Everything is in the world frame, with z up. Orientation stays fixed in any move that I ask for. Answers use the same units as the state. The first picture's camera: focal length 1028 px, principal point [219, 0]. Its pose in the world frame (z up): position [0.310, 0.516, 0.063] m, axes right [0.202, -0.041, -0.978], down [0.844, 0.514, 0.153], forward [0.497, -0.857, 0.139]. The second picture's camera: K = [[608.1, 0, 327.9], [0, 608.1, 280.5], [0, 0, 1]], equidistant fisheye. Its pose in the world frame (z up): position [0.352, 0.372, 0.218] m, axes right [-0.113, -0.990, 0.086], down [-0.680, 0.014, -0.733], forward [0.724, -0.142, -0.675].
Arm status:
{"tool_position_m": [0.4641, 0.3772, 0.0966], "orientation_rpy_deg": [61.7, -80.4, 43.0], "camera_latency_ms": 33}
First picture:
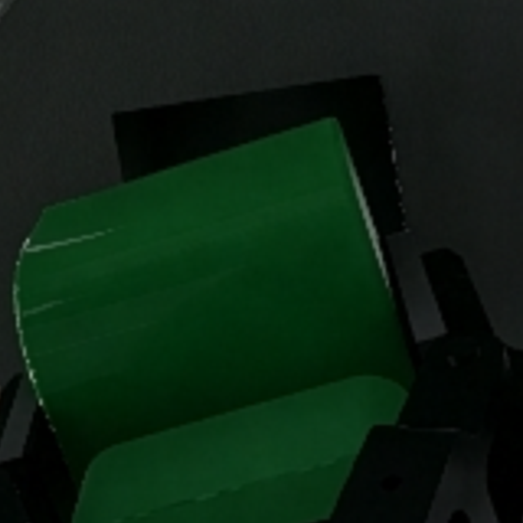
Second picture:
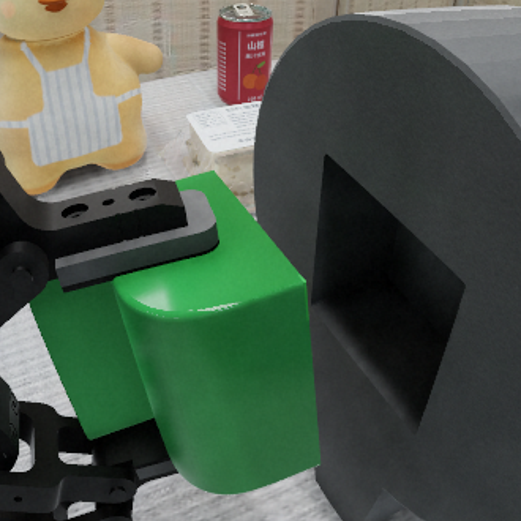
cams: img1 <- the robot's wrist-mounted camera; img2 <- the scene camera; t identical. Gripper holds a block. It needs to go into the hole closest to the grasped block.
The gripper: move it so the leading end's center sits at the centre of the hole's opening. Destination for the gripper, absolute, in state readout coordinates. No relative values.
[0.4742, 0.3447, 0.0925]

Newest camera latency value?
33 ms

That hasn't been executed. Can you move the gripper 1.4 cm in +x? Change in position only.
[0.0140, 0.0000, 0.0000]
